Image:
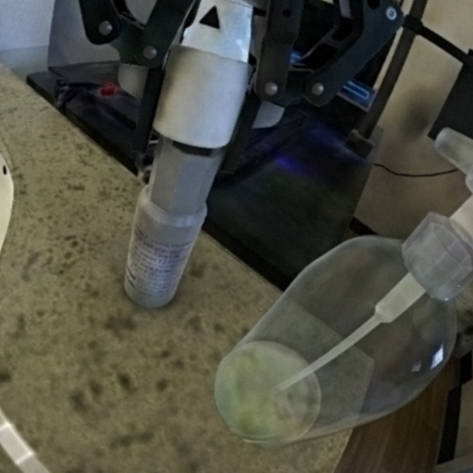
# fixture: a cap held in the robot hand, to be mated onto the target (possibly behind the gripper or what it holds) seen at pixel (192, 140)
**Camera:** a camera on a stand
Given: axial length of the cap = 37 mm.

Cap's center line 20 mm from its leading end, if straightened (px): x=202, y=91
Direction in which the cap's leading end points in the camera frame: [-0.26, 0.84, 0.48]
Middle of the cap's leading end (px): x=189, y=133
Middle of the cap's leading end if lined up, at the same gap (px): x=194, y=134

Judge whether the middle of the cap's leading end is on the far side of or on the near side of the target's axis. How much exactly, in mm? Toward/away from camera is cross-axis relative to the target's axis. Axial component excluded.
0.3 mm to the far side

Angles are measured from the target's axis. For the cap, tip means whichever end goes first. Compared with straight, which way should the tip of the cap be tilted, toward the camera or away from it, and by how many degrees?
Away from the camera, 7°

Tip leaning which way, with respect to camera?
Toward the camera.
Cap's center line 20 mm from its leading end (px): x=201, y=90
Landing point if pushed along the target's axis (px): x=188, y=138
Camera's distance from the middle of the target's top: 13.0 cm
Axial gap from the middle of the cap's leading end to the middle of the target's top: 2.8 mm
